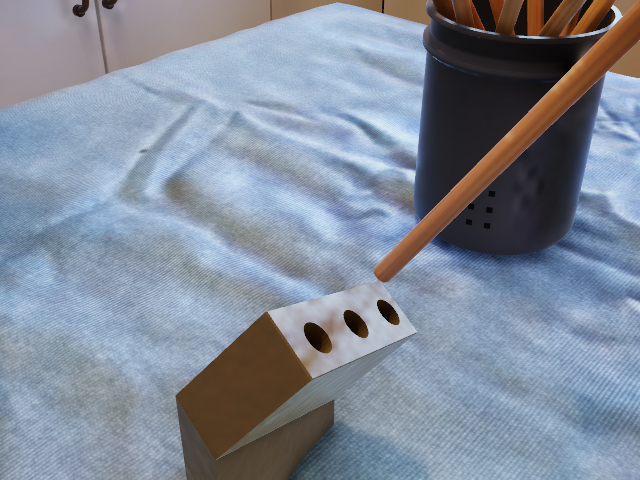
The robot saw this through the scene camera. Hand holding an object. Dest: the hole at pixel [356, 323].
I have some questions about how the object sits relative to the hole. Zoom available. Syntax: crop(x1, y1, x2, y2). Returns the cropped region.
crop(290, 210, 440, 360)
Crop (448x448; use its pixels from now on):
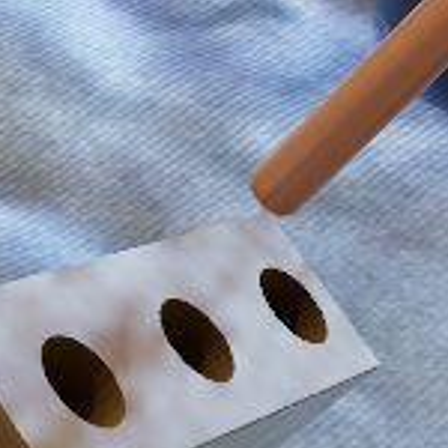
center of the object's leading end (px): [264, 202]
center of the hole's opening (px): [197, 340]
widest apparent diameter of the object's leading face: 60 px
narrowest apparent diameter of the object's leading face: 17 px
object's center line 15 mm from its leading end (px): [374, 93]
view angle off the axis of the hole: 62°
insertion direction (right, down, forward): [-0.65, 0.62, 0.44]
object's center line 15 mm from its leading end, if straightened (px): [376, 104]
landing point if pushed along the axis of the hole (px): [181, 275]
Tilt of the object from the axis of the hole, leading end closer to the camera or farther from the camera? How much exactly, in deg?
8° closer
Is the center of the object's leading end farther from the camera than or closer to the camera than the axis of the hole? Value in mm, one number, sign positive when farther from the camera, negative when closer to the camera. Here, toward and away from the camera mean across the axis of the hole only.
6
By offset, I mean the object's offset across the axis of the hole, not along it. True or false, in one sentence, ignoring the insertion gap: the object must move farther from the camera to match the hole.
False, it must not move farther from the camera.
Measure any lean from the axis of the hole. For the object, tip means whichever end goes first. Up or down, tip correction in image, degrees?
Up 4°
